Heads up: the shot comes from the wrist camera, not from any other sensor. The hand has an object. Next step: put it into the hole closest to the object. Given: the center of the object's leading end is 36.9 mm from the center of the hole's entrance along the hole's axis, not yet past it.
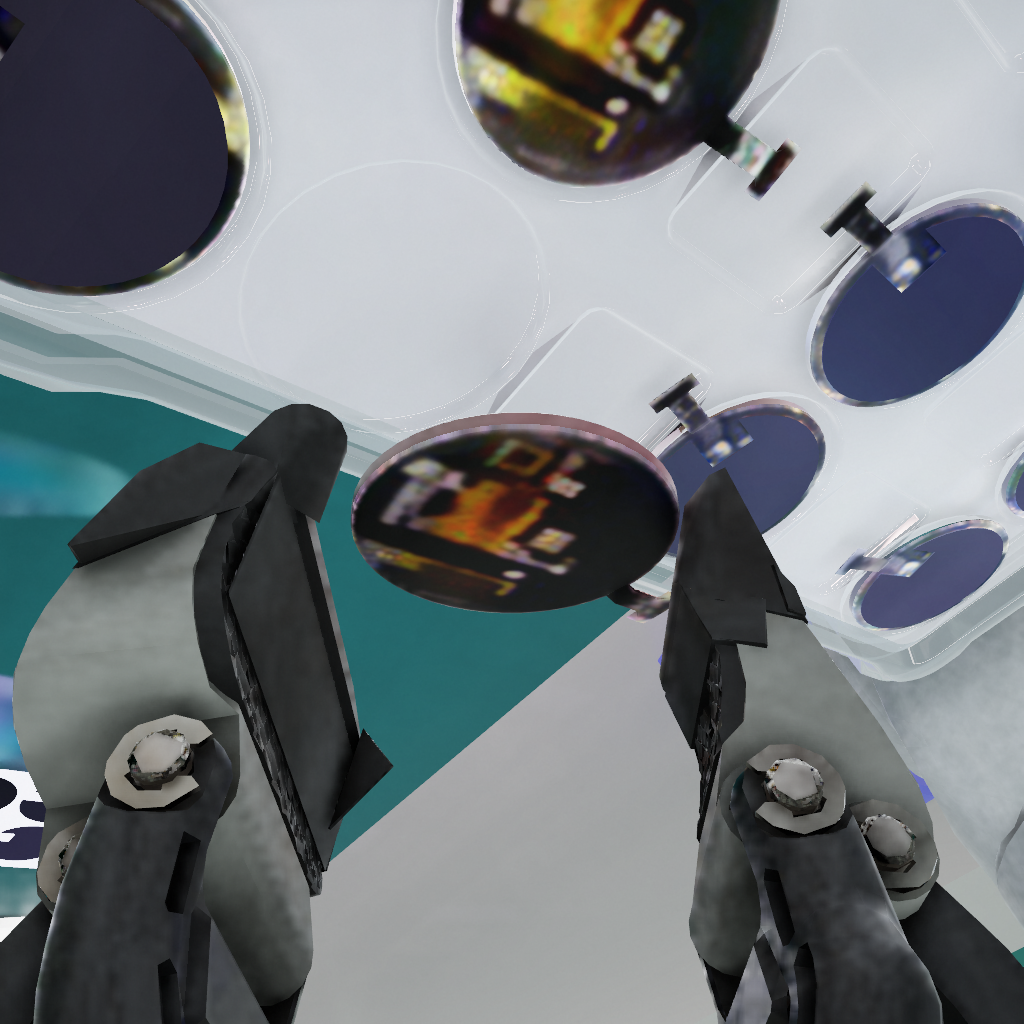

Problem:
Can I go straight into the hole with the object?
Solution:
Not yet. Tilt the object's rear end 15.8° to the right and 4.2° nearer to the camera, pivoting on its leading end. Shift the object 5.7 mm to the left and 12.6 mm nearer to the camera. Then guide it straight in.
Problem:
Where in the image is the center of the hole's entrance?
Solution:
[400, 313]
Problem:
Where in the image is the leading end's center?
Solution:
[514, 516]
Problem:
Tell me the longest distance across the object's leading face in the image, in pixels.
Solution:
326 px
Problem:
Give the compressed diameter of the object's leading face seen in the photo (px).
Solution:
188 px
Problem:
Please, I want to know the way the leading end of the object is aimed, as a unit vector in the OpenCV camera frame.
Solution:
[-0.02, -0.82, 0.58]
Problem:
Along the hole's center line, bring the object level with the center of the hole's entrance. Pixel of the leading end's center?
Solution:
[454, 360]
